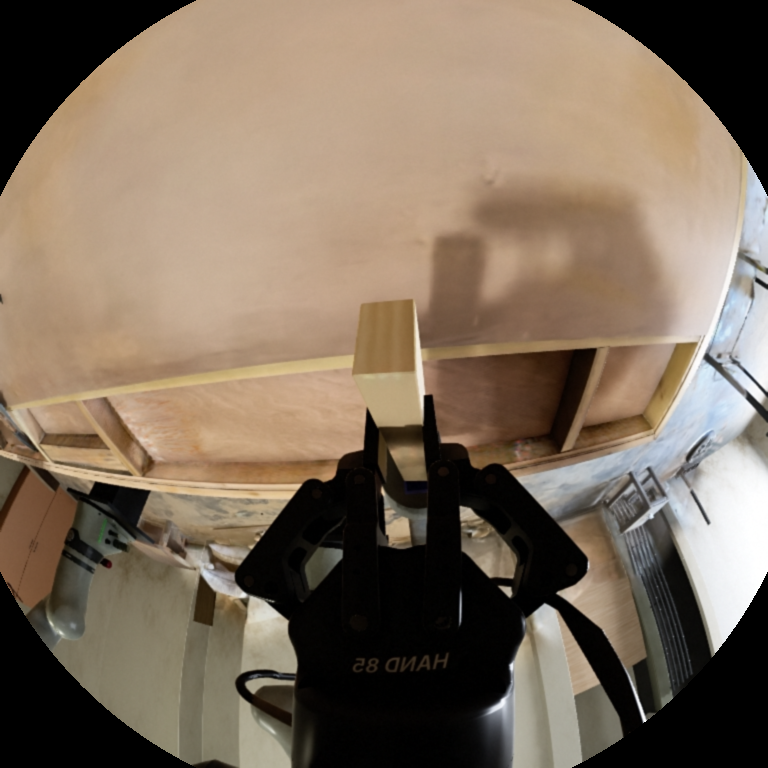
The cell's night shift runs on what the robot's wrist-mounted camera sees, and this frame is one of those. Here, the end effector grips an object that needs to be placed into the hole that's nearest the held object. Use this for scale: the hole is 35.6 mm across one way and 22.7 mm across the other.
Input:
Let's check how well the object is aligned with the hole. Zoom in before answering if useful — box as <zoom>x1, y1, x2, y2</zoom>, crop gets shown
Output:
<zoom>290, 350, 480, 540</zoom>
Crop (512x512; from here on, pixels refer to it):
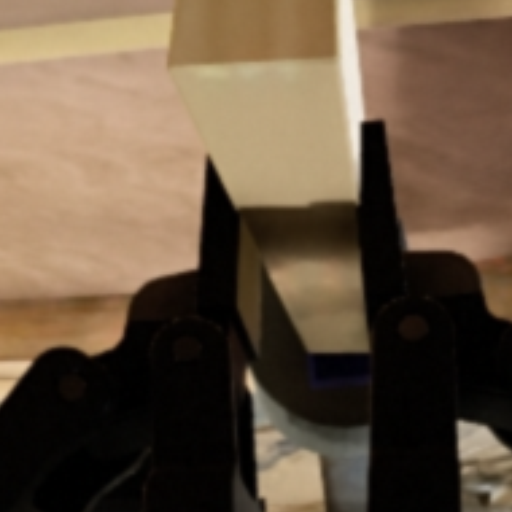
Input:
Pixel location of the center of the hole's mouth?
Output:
(346, 325)
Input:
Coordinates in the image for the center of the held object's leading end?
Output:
(342, 300)
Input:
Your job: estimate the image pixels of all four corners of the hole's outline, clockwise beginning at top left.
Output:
(308, 279), (374, 274), (386, 373), (315, 379)
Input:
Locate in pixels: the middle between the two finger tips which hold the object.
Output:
(302, 160)
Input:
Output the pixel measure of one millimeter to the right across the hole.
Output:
3.0
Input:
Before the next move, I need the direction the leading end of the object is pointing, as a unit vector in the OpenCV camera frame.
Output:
[0.17, 0.51, 0.85]
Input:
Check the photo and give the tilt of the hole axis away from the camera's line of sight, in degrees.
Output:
21
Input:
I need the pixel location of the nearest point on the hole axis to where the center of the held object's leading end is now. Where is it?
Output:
(346, 307)
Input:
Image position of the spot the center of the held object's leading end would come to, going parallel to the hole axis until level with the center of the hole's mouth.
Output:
(342, 318)
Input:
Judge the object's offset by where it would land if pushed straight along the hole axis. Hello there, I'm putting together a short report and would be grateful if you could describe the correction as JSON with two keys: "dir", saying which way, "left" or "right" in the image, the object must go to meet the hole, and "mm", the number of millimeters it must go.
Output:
{"dir": "right", "mm": 1}
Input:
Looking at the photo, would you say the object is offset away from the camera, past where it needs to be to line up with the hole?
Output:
Yes
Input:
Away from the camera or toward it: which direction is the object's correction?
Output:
Toward the camera.
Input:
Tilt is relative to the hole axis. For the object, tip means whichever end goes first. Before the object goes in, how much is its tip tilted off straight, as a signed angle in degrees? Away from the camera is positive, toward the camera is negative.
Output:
+8°
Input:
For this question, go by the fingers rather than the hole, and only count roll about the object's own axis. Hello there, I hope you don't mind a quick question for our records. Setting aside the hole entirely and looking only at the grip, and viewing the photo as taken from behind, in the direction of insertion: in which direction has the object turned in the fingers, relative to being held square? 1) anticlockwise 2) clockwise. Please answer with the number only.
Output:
2
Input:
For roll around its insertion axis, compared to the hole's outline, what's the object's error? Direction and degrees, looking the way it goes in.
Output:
Clockwise 5°
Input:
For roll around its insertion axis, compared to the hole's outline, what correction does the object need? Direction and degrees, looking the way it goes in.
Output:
Counterclockwise 5°
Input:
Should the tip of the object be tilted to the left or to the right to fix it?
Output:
The tip should be tilted to the left.
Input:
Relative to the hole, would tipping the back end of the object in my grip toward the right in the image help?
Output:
Yes
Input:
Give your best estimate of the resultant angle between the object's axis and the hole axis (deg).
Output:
9
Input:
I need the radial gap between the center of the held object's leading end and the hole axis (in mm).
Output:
3
